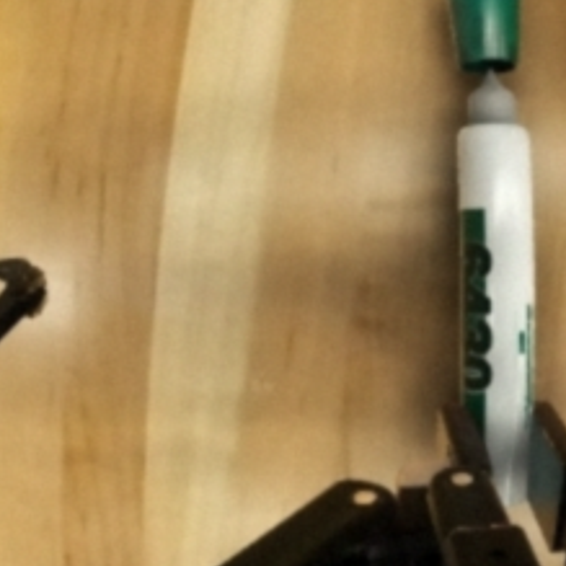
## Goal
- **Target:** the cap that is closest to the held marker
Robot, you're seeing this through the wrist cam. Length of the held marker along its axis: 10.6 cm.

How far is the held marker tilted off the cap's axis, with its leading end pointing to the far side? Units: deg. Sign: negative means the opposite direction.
1
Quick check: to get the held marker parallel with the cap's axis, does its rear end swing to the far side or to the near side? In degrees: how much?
Far side, 1°
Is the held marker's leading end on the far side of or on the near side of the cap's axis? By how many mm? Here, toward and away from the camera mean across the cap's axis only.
Hard to tell from this view: somewhere between 8.0 mm to the near side and 4.0 mm to the far side. A closer look or another angle would help.
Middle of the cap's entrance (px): [488, 67]
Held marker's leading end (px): [490, 69]
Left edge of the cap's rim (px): [460, 68]
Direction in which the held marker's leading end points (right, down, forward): [-0.02, -1.00, -0.07]
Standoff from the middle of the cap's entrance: 1.3 mm
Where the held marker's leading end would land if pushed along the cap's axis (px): [490, 64]
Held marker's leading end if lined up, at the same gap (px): [488, 72]
